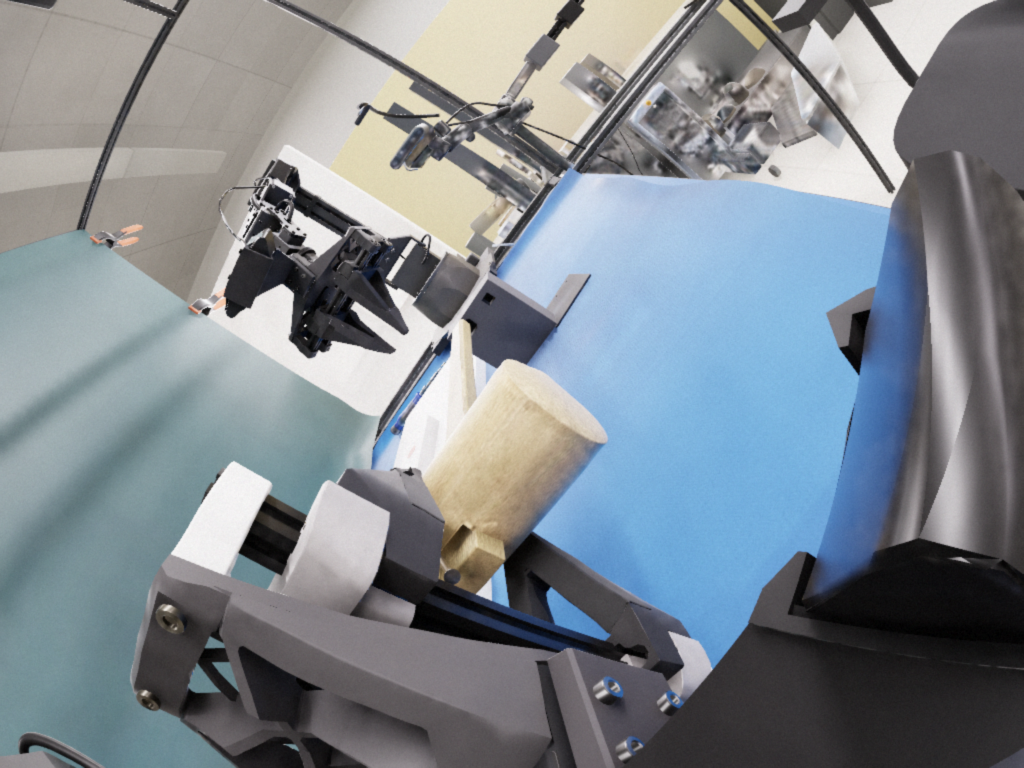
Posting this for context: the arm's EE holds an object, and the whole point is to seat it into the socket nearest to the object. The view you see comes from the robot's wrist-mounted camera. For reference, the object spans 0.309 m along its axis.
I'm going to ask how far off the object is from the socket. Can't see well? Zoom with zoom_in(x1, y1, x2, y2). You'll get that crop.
zoom_in(400, 270, 500, 370)
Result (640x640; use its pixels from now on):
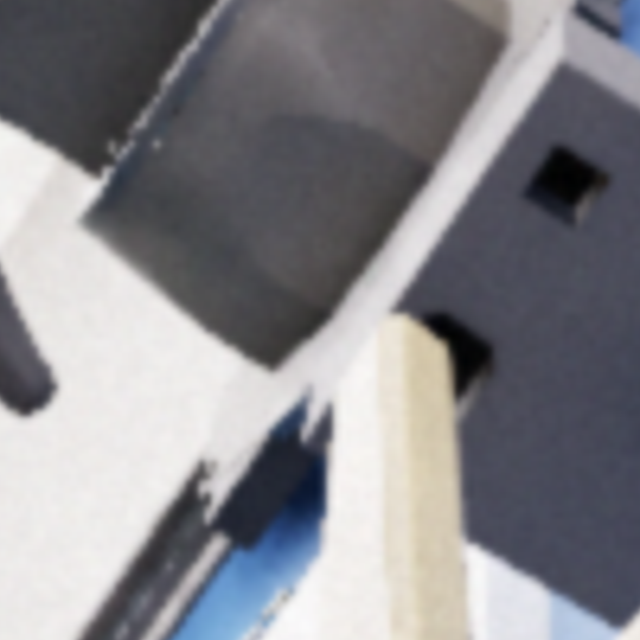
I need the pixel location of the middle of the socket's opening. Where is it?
(436, 377)
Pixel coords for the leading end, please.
(393, 376)
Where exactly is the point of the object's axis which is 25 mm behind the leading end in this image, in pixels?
(394, 424)
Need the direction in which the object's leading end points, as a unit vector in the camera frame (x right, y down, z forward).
[-0.10, -0.36, 0.93]
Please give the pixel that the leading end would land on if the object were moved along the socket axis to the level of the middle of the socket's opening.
(403, 316)
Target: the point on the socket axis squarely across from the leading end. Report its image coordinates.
(428, 440)
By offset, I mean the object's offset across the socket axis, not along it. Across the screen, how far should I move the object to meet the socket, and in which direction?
6.0 mm to the right
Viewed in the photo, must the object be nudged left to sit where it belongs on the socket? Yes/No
No
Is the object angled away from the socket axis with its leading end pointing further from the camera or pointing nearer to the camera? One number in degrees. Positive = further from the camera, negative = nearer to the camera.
+6.1
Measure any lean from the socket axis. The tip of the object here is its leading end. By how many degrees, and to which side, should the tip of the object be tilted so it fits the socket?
2.6° to the right
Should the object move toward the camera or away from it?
away
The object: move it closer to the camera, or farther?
Farther
